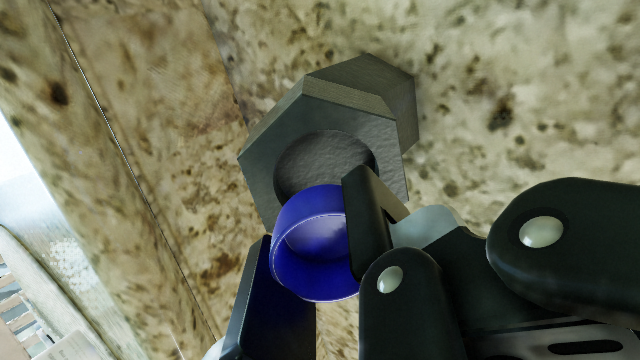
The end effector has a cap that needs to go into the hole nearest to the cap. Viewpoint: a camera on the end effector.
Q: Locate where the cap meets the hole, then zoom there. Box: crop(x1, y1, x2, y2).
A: crop(210, 90, 450, 330)
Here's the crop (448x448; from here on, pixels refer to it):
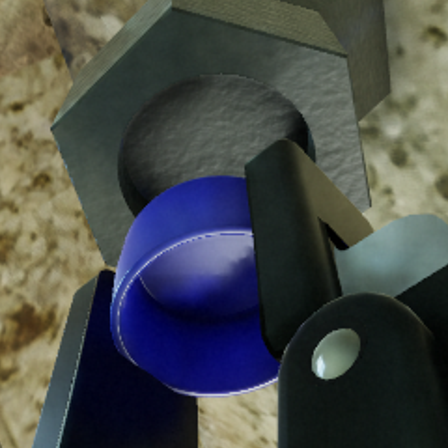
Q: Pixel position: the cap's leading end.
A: [215, 250]
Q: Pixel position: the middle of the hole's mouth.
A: [216, 170]
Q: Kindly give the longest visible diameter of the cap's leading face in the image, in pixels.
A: 182 px
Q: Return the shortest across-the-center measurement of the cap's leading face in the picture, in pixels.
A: 145 px
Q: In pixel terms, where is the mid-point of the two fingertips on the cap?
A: [221, 258]
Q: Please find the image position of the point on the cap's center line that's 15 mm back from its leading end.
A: [224, 321]
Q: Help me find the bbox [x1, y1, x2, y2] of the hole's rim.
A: [117, 73, 316, 253]
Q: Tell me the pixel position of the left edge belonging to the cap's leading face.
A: [122, 257]
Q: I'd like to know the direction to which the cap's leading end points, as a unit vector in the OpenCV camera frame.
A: [-0.07, -0.51, 0.85]
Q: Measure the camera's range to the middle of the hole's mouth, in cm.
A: 11.2 cm
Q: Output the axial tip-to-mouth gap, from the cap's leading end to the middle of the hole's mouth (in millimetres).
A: 19 mm
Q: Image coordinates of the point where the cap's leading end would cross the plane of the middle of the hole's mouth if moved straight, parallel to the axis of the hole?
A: [212, 188]
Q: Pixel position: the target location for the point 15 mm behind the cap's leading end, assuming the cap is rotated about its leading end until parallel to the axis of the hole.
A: [218, 315]
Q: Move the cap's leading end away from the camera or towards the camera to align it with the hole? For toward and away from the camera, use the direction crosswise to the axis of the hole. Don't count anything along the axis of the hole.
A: towards
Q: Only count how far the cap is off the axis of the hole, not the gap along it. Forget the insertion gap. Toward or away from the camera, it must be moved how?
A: Toward the camera
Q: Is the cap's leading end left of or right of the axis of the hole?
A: left
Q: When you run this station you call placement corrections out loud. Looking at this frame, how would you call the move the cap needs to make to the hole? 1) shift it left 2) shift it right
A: 2
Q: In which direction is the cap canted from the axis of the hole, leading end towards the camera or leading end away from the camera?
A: towards
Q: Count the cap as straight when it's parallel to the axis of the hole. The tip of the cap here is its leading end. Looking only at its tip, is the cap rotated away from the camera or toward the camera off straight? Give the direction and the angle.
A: Toward the camera, 4°
